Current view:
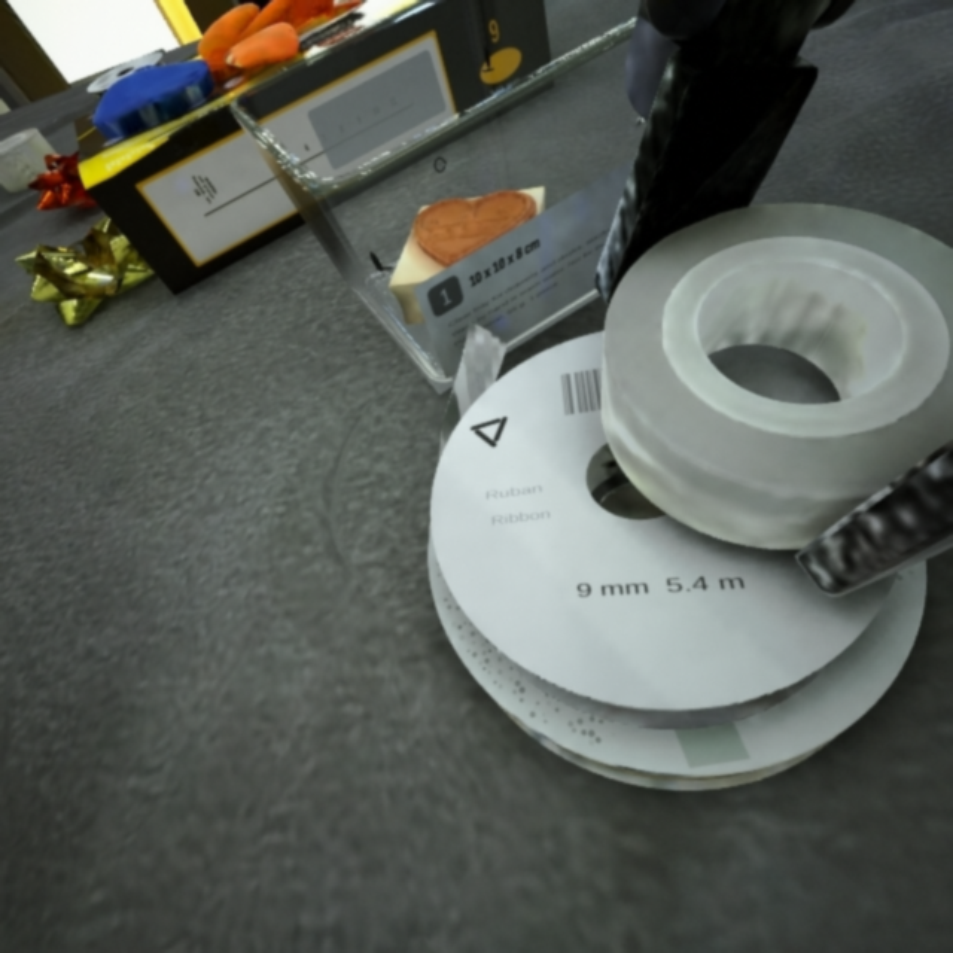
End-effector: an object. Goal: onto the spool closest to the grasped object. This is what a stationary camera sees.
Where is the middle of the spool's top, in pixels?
(638, 474)
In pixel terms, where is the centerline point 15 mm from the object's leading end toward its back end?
(780, 343)
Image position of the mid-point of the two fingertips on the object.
(730, 412)
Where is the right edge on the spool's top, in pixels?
(908, 501)
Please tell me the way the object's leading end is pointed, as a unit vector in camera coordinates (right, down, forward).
[0.18, 0.45, 0.88]
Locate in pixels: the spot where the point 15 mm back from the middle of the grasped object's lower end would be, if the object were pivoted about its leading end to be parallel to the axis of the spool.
(768, 334)
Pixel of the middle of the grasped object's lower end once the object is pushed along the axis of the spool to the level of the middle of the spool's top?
(746, 428)
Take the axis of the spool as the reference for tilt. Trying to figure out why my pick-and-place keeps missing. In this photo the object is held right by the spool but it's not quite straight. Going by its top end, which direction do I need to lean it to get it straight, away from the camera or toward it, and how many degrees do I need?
Away from the camera, 7°
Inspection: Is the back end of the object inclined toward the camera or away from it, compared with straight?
The back end is inclined 7° toward the camera.
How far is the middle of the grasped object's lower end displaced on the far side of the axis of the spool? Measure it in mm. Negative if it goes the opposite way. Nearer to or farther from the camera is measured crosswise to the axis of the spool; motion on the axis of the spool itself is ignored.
12.7
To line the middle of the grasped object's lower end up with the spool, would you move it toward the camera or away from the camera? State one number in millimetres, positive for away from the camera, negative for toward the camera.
-12.7
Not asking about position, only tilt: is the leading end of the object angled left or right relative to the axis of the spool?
left
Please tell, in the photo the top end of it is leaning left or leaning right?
right
